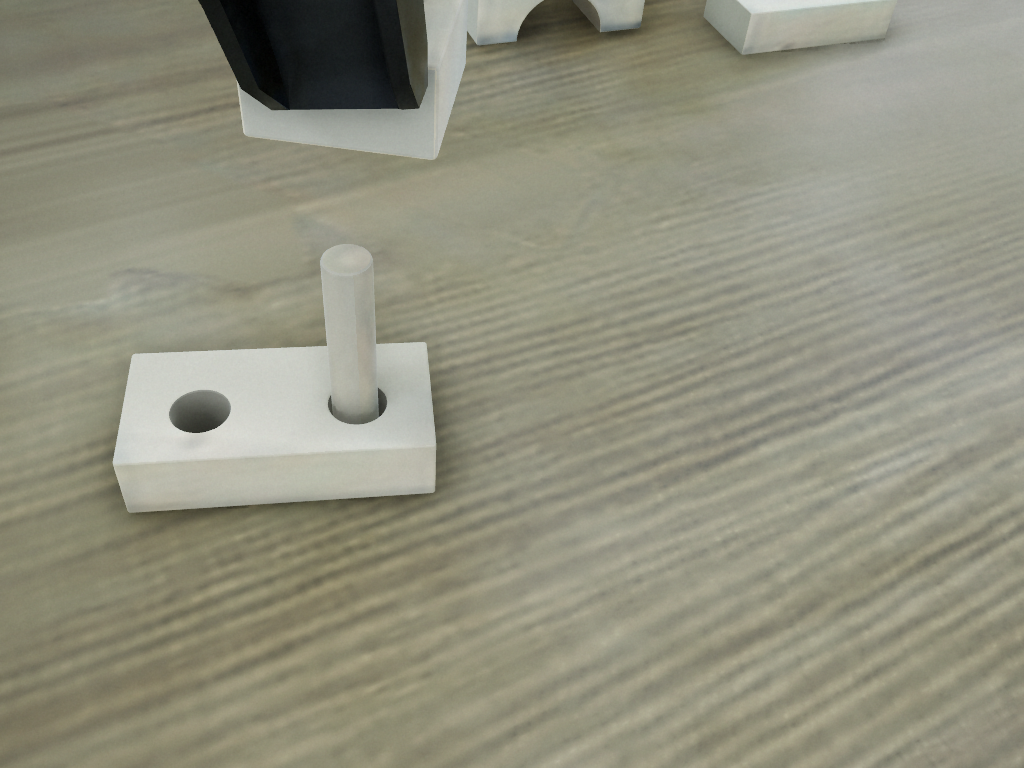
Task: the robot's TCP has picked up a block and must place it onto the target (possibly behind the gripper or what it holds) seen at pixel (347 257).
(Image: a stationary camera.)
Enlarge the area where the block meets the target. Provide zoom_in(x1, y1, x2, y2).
zoom_in(200, 0, 540, 340)
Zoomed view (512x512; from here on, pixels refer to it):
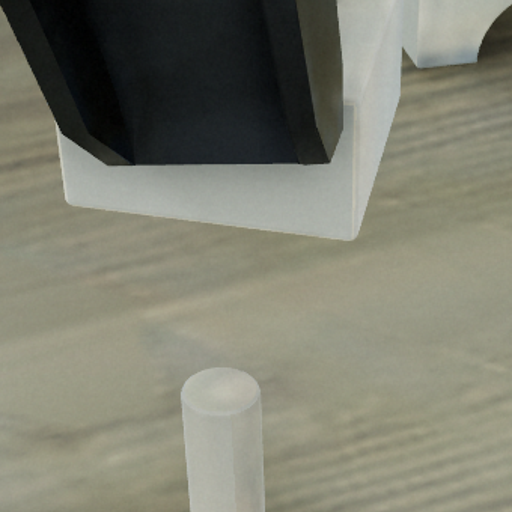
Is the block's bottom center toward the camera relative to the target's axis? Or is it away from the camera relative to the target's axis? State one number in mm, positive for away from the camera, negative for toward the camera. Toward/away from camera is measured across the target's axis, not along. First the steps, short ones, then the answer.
Bottom at (242, 150), target at (221, 388)
Gap along the axis ≈ 28.8 mm
Pushed straight on, it lands at (251, 370)
Its miss has a component of 16.8 px away from the camera
Scale that way ≈ 5.25 px/mm
Offset = 16.8 / 5.25 = 3.2 mm
So: +3.2
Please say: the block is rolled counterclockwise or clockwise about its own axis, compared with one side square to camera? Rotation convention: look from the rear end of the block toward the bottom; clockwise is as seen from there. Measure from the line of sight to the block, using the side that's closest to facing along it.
clockwise
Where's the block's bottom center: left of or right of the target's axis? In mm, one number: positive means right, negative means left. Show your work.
Bottom at (242, 150), target at (221, 388)
Gap along the axis ≈ 28.8 mm
Pushed straight on, it lands at (251, 370)
Its miss has a component of 31.1 px right
Scale that way ≈ 8.62 px/mm
Offset = 31.1 / 8.62 = 3.6 mm
So: +3.6
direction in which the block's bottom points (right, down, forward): [-0.07, 0.71, 0.70]
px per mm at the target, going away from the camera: 5.3
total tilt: 0 degrees
